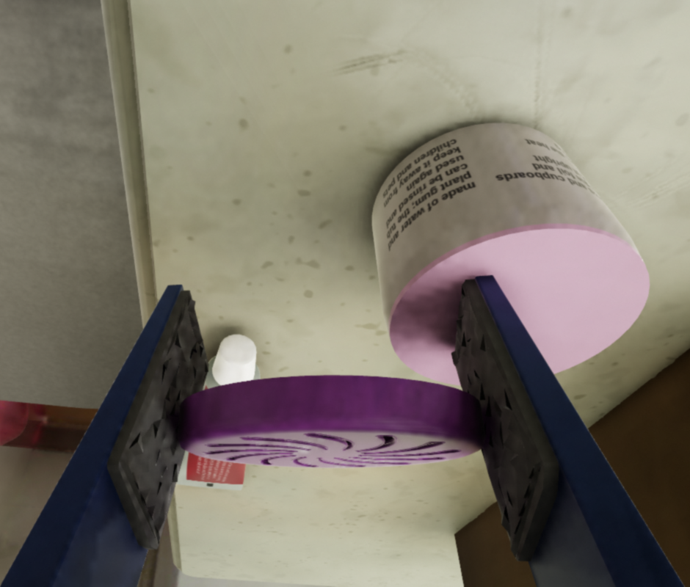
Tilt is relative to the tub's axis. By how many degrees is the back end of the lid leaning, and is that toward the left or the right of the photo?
5°, toward the left.
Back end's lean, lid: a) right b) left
b
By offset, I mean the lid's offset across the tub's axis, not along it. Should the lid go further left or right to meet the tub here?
right
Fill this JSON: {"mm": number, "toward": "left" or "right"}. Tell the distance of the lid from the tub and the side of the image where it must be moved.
{"mm": 43.9, "toward": "right"}
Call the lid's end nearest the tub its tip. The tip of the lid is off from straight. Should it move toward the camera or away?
away
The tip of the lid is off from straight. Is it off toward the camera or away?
toward
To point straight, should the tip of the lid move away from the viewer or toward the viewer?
away
